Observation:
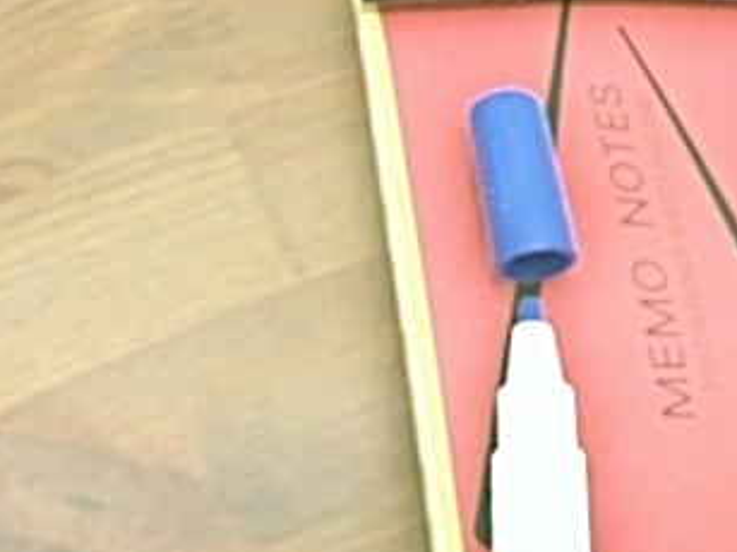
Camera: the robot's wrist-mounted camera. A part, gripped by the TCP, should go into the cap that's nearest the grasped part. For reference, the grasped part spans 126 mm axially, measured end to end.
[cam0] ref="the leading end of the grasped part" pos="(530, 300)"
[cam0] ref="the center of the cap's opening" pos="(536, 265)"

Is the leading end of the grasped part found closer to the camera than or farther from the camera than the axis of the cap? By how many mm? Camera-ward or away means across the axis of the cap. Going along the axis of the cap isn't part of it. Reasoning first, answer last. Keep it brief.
Leading end at (530, 300), cap at (536, 265)
Gap along the axis ≈ 7.4 mm
Pushed straight in, it lands at (523, 263)
Its miss has a component of 4.4 px closer to the camera
Scale that way ≈ 2.32 px/mm
Offset = 4.4 / 2.32 = 1.9 mm
Final answer: Closer, 1.9 mm
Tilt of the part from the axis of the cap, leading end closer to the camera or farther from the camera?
Farther
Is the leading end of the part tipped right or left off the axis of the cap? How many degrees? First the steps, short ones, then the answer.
Leading end at (530, 300)
30 mm back along its center line: (537, 463)
If it were straight, that would be at (559, 467)
The difference has a component of 19.8 px left
At about 6.11 px/mm, that's 19.8 / 6.11 = 3.2 mm
Its tail end leans asin(3.2 / 30) = 6° that way, so its leading end points right
Final answer: Right, 6°
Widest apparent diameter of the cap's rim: 69 px
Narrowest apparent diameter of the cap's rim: 28 px
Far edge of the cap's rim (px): (539, 278)
